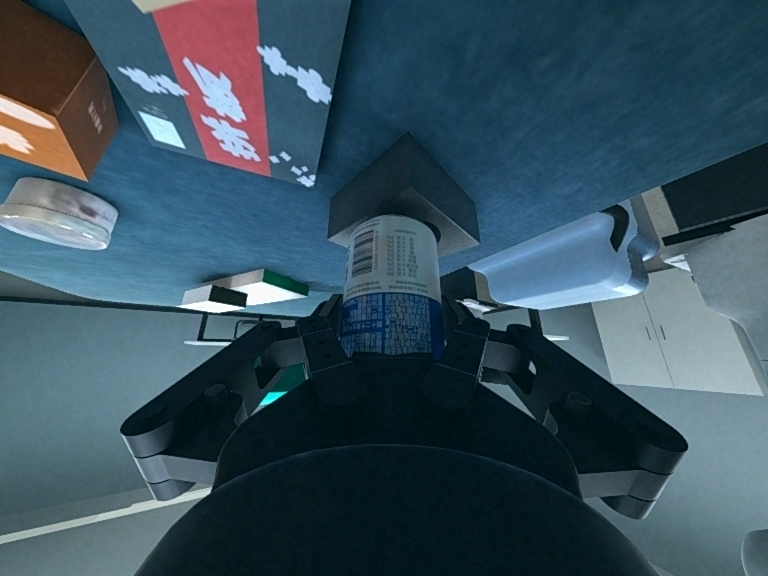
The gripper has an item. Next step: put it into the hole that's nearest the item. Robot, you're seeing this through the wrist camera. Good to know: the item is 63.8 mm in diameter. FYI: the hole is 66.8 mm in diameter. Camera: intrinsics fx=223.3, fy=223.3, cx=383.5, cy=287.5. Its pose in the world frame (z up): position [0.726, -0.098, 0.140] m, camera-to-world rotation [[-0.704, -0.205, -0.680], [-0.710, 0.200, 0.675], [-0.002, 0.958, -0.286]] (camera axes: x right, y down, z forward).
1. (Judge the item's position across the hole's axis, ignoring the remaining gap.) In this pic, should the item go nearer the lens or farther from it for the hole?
Farther
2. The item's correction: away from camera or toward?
Away from the camera.
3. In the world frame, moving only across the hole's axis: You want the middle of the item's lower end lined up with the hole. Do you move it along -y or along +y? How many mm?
+y, 11 mm
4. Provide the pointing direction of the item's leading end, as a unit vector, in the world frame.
[-0.08, 0.06, -1.00]
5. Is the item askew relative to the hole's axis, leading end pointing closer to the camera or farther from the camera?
farther
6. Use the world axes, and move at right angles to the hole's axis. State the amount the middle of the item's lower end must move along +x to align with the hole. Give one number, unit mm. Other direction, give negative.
-25
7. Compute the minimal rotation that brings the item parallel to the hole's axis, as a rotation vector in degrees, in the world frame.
[-3, -5, 0]
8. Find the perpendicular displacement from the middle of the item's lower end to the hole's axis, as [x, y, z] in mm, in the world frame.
[-25.0, 11.4, 0.0]
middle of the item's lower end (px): (392, 235)
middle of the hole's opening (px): (401, 240)
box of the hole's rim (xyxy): [363, 217, 441, 256]
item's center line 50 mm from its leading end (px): (391, 298)
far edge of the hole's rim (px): (401, 256)
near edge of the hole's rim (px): (402, 217)
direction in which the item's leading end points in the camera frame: [0.02, -0.93, 0.38]
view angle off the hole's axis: 61°
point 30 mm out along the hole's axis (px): (402, 272)
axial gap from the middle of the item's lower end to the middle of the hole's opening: 11 mm
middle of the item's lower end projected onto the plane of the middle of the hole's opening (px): (392, 223)
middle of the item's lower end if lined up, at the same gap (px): (402, 251)
